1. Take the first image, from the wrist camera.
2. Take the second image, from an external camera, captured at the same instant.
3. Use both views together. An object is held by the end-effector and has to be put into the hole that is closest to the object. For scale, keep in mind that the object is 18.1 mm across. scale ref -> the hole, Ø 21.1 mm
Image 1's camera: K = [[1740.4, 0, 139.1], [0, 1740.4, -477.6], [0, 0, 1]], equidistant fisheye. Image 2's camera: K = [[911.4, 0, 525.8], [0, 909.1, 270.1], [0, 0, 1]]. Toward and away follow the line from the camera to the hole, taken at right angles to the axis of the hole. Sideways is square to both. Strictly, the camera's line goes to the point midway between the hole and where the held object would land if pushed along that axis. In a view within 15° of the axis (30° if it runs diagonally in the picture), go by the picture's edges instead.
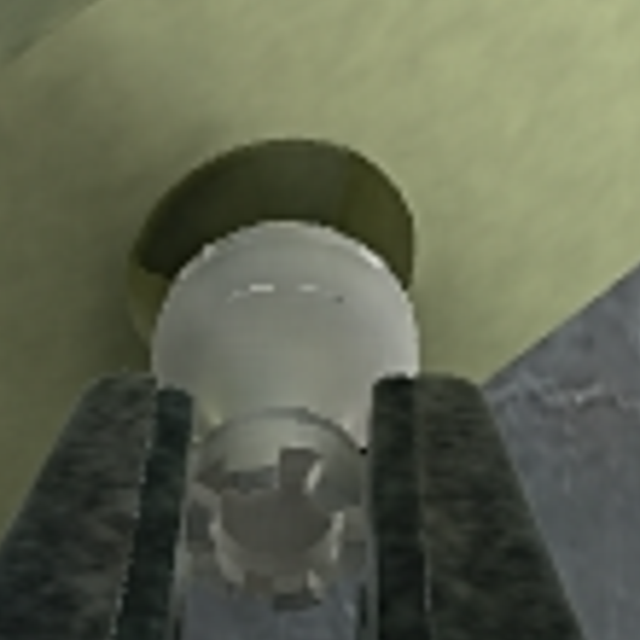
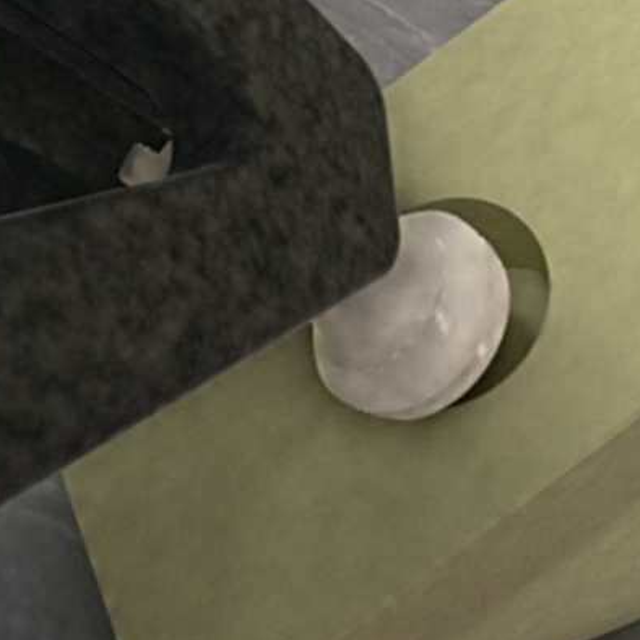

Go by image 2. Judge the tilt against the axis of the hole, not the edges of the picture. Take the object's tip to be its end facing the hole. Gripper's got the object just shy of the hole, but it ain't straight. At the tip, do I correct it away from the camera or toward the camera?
Away
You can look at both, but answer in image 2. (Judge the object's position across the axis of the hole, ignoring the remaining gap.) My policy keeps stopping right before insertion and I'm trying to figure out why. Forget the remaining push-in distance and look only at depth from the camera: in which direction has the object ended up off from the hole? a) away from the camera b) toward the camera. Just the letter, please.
b
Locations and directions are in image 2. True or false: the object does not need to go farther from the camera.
False
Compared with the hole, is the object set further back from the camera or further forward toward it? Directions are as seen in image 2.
Further forward
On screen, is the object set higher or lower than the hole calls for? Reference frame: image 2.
lower
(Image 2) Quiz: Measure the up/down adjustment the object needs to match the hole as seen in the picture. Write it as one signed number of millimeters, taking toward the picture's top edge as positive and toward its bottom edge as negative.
+2.4 mm
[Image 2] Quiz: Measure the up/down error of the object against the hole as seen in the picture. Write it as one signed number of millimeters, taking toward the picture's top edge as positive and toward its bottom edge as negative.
-2.4 mm
